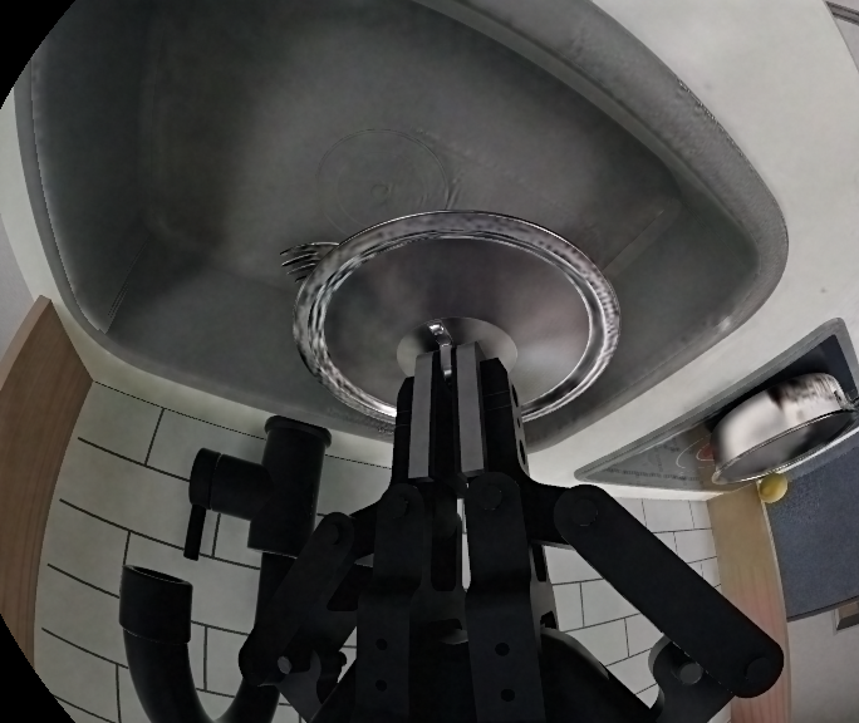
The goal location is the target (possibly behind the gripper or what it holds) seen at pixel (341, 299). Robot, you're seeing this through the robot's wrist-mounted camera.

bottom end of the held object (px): (457, 348)
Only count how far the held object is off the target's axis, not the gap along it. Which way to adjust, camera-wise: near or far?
Near.
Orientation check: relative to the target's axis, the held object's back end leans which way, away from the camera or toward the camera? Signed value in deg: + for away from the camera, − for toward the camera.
-2
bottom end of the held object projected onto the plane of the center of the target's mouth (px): (457, 340)
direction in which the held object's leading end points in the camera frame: [-0.04, -0.79, 0.61]
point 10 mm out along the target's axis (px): (333, 326)
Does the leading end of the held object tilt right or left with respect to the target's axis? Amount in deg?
0°
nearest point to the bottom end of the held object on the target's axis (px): (338, 307)
